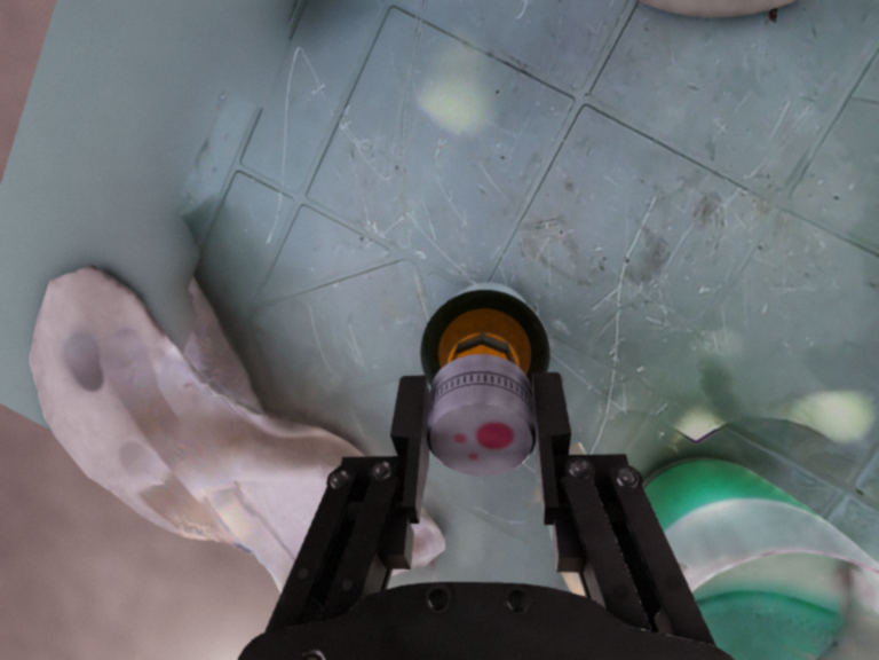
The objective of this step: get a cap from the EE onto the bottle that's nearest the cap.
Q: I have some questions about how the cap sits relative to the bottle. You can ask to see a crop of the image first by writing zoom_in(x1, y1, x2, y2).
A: zoom_in(400, 310, 550, 460)
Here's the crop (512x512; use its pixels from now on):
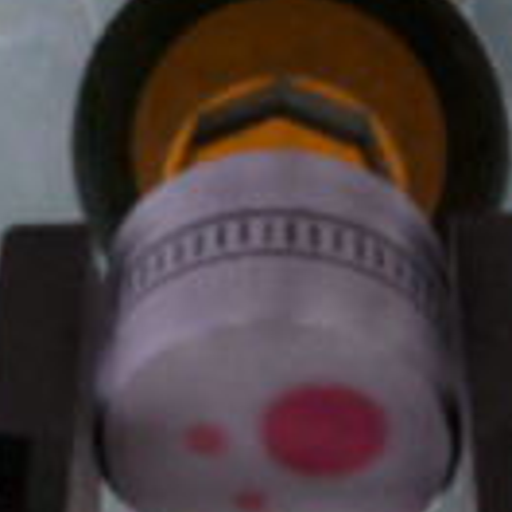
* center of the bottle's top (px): (279, 230)
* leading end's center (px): (276, 289)
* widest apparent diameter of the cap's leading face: 343 px
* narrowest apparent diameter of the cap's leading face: 264 px
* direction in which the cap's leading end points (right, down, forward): [0.07, -0.55, 0.83]

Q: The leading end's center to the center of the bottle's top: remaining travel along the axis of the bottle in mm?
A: Unclear when looking along the axis: probably 12 to 29 mm. A look from the side would help.
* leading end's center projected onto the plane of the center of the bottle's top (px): (280, 248)
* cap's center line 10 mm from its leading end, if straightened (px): (272, 323)

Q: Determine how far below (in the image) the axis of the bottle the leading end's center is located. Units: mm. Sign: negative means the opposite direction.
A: 1.6

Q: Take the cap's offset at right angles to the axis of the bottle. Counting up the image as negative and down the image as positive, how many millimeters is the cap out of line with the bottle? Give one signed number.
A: +1.6 mm

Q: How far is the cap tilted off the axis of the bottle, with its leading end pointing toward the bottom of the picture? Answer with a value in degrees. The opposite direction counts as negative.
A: -25.5
